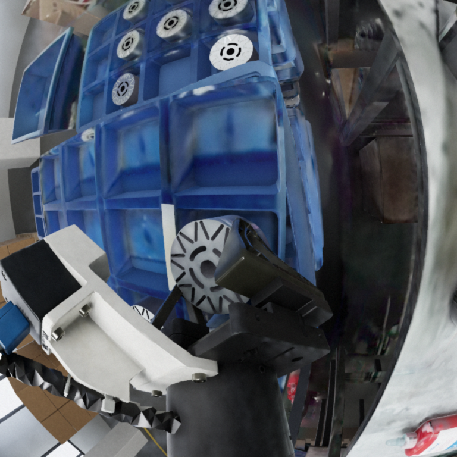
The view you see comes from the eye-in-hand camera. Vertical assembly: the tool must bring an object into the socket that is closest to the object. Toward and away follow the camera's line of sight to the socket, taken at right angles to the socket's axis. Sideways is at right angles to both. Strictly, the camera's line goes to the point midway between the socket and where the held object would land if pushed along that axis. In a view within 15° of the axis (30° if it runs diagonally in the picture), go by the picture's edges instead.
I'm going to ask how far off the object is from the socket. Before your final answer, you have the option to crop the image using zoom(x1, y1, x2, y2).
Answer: zoom(150, 110, 390, 350)
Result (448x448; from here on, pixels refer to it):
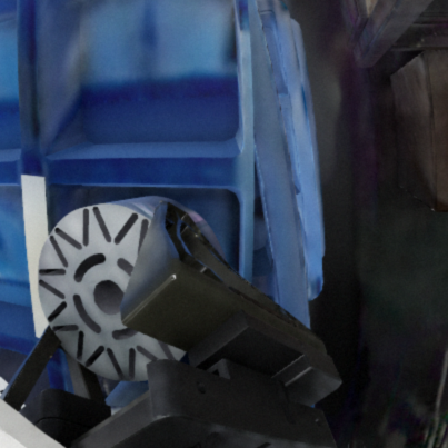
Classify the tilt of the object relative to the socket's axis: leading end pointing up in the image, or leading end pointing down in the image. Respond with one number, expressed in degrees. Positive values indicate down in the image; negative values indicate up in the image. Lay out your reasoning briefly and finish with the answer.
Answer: Leading end at [153, 273]
30 mm back along its center line: [122, 290]
If it were straight, that would be at [126, 296]
The difference has a component of 7.8 px up in the image
At about 2.39 px/mm, that's 7.8 / 2.39 = 3.3 mm
Its back end leans asin(3.3 / 30) = 6° that way, so its leading end points down in the image
So: 6
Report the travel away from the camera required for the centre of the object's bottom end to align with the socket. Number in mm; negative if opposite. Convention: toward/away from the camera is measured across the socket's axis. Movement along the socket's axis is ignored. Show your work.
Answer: Leading end at [153, 273], socket at [138, 281]
Gap along the axis ≈ 7.9 mm
Pushed straight in, it lands at [158, 268]
Its miss has a component of 23.7 px towards the camera
Scale that way ≈ 1.71 px/mm
Offset = 23.7 / 1.71 = 13.9 mm
So: 13.9
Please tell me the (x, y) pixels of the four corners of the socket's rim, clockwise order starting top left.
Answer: [43, 183], [245, 185], [238, 379], [61, 347]
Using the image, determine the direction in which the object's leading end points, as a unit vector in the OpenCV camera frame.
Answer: [0.45, -0.13, 0.89]
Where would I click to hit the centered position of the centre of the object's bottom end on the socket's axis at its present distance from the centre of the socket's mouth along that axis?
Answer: [132, 286]
